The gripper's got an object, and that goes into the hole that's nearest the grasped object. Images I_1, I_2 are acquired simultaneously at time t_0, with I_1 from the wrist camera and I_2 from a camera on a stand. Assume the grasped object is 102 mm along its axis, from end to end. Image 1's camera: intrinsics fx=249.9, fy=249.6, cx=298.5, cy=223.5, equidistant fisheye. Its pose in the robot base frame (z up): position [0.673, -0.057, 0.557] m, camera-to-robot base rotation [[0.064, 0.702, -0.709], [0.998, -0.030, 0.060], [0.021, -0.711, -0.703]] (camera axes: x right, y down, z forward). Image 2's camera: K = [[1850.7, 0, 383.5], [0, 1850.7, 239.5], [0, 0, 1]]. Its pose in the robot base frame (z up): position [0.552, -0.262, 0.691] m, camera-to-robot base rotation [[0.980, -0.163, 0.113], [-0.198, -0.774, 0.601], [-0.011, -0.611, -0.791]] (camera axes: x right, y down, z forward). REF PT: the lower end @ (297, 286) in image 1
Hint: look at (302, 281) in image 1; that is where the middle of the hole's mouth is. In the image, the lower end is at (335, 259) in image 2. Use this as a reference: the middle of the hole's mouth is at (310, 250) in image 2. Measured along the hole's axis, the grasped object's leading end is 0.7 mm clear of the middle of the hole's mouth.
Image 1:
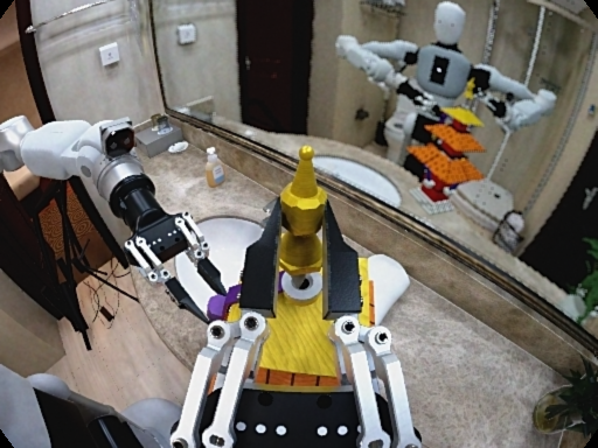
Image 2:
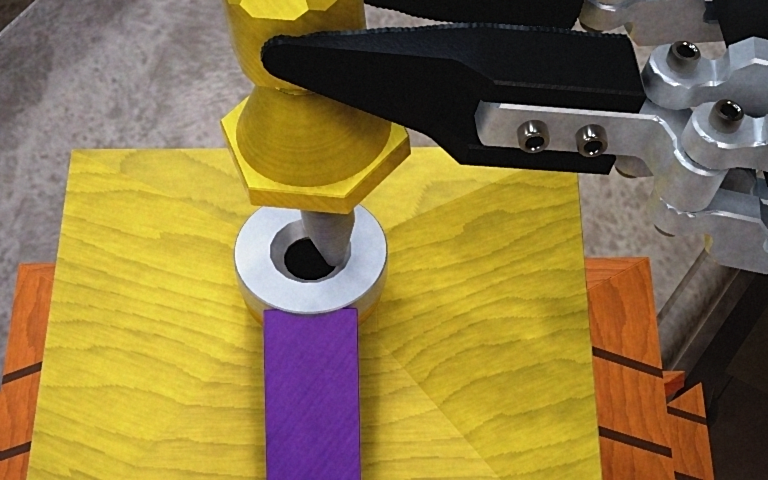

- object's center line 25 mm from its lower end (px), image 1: (299, 263)
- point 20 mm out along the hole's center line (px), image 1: (303, 265)
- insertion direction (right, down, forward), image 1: [-0.02, 0.71, 0.70]
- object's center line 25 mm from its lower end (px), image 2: (321, 175)
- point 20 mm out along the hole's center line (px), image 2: (306, 184)
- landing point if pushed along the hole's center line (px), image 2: (335, 261)
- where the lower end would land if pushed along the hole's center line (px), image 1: (297, 286)

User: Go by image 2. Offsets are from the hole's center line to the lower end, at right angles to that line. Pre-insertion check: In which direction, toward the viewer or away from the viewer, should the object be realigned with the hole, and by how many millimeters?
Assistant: Away from the viewer, 3.0 mm

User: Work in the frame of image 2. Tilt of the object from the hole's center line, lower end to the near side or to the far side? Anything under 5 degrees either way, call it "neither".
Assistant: neither

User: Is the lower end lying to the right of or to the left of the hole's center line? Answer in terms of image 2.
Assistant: right

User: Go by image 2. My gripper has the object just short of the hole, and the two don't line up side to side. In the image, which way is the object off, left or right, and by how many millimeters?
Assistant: Right, 4.6 mm

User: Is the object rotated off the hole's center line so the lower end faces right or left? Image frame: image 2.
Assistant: right

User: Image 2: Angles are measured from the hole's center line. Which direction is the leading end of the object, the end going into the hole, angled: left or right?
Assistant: right
